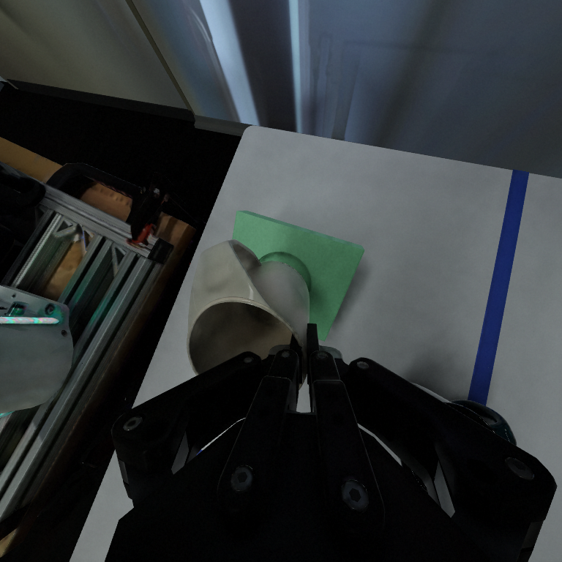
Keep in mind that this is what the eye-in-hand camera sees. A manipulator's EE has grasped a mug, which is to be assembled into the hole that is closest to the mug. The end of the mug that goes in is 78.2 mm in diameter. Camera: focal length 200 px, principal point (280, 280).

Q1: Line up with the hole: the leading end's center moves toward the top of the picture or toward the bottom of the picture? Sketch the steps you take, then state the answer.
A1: Leading end at (273, 294), hole at (280, 281)
Gap along the axis ≈ 54.7 mm
Pushed straight in, it lands at (285, 278)
Its miss has a component of 3.8 px toward the top of the picture
Scale that way ≈ 0.69 px/mm
Offset = 3.8 / 0.69 = 5.5 mm
=> down
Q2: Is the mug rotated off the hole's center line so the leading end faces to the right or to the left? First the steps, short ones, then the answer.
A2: Leading end at (273, 294)
50 mm back along its center line: (262, 317)
If it were straight, that would be at (256, 317)
The difference has a component of 5.7 px to the right
At about 1.09 px/mm, that's 5.7 / 1.09 = 5.2 mm
Its rear end leans asin(5.2 / 50) = 6° that way, so its leading end points to the left
=> left
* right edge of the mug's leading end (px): (308, 296)
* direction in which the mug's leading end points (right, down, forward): [0.15, -0.33, 0.93]
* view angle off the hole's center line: 25°
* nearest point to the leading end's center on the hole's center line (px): (267, 298)
